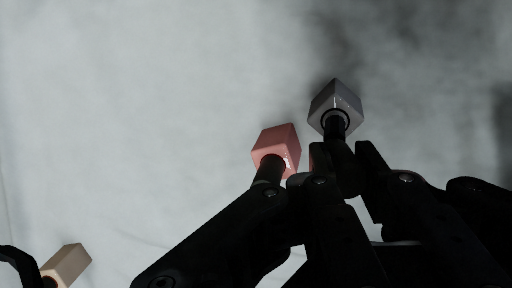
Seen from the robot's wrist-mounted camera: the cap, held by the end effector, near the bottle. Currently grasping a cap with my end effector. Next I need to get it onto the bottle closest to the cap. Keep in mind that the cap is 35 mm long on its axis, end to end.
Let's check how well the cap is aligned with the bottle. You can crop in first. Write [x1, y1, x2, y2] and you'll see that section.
[290, 120, 390, 220]
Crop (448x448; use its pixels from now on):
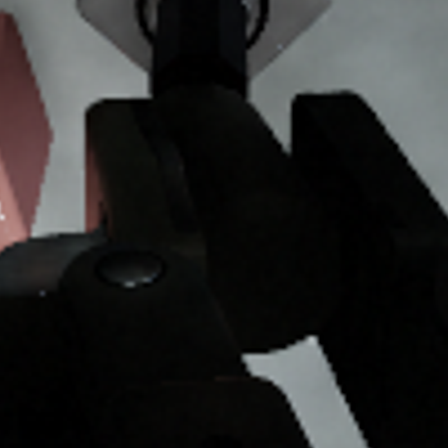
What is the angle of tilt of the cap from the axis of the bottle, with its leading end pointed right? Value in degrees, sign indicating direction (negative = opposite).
-10
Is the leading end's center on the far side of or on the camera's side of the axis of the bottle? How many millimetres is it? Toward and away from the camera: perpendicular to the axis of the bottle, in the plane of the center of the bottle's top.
Camera's side, 0.1 mm
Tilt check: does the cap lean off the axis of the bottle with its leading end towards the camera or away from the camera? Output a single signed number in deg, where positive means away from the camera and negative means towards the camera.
6
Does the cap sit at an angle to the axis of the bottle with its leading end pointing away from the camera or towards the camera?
Away
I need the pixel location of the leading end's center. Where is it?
(195, 153)
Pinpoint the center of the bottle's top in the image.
(198, 99)
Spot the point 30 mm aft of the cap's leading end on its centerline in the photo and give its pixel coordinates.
(249, 256)
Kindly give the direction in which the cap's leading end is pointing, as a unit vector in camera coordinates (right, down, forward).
[0.04, -0.30, 0.95]
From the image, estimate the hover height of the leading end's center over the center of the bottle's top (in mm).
15.6 mm
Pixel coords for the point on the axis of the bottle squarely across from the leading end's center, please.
(197, 153)
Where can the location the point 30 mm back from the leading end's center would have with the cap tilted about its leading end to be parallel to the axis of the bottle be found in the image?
(191, 284)
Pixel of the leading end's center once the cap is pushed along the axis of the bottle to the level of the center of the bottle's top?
(197, 98)
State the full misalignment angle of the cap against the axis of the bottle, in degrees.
12 degrees
